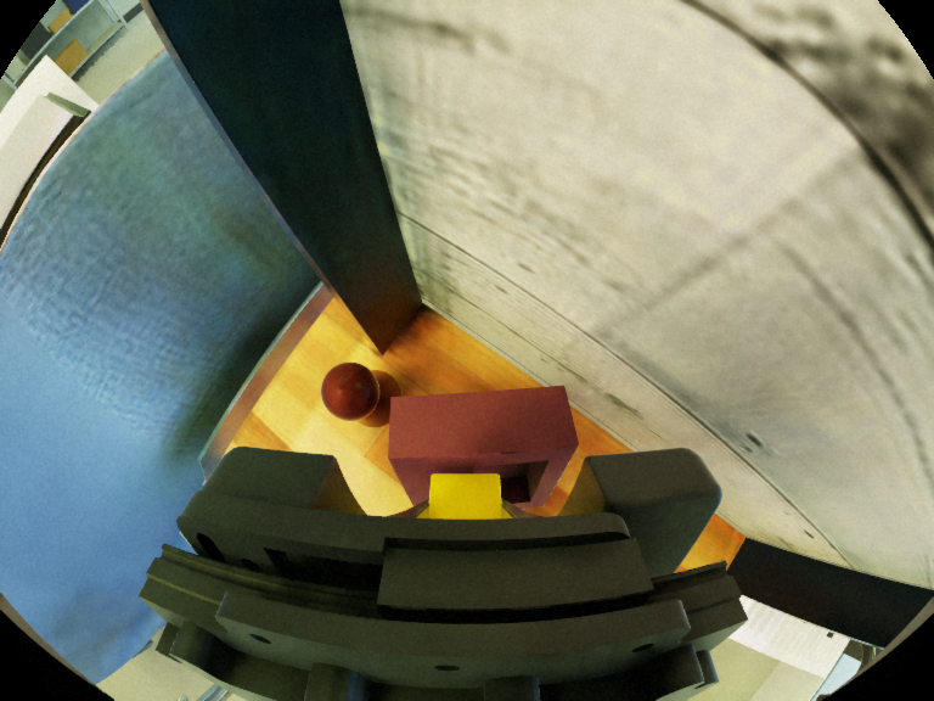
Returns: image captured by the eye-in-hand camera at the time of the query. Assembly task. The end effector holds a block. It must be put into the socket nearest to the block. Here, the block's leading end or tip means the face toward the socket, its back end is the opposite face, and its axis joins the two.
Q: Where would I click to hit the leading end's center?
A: [465, 508]
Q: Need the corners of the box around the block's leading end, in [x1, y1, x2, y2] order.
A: [431, 472, 499, 534]
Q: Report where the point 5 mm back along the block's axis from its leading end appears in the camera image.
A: [465, 517]
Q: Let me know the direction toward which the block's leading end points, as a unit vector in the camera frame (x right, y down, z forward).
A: [0.00, -0.58, 0.81]
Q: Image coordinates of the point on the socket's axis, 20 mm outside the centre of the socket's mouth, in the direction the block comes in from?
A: [510, 525]
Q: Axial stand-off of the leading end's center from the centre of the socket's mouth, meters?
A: 0.011 m
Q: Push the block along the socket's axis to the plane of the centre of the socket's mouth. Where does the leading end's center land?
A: [464, 488]
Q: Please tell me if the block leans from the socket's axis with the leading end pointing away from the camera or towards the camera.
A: Away
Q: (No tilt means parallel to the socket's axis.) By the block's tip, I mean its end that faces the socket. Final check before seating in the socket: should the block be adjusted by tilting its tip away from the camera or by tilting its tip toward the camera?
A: It should be adjusted by tilting its tip 15° toward the camera.
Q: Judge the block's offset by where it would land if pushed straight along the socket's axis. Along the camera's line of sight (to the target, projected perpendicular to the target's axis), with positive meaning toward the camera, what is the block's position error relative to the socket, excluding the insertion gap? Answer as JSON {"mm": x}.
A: {"mm": 6}
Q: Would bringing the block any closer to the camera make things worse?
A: Yes
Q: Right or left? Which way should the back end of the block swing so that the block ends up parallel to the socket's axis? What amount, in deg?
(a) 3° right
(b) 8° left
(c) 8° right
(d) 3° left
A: a
